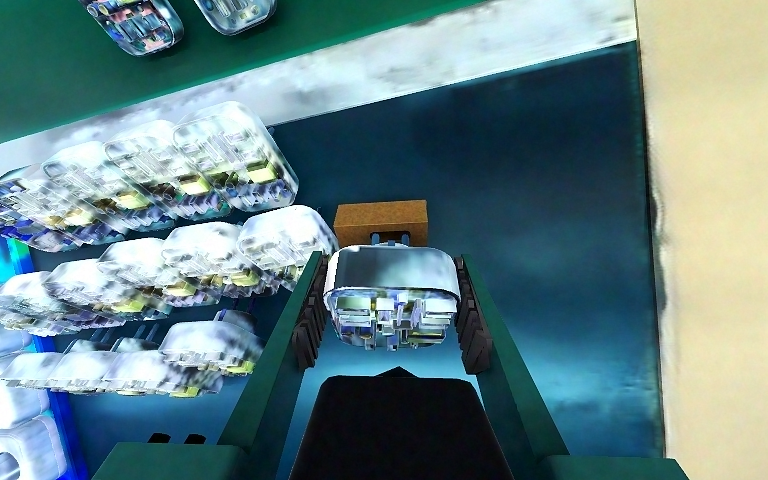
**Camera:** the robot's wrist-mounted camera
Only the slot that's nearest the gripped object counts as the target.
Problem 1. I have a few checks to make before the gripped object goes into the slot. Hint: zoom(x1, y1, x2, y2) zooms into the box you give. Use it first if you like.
zoom(290, 170, 480, 360)
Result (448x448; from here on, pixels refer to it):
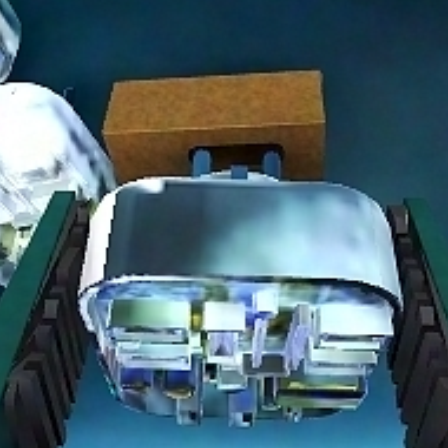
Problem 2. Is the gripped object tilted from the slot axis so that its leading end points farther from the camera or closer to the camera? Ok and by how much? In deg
Closer, 6.7°
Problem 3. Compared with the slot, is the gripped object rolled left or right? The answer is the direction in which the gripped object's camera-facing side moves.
Right
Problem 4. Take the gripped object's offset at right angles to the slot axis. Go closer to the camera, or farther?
Farther.
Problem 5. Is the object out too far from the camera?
No
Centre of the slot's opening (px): (236, 155)
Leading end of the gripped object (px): (237, 152)
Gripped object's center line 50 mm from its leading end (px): (235, 326)
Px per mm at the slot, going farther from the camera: 2.5
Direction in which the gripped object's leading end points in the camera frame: [0.02, -0.79, 0.61]
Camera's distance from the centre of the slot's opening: 16.9 cm
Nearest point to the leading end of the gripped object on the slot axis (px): (236, 158)
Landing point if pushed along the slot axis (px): (237, 149)
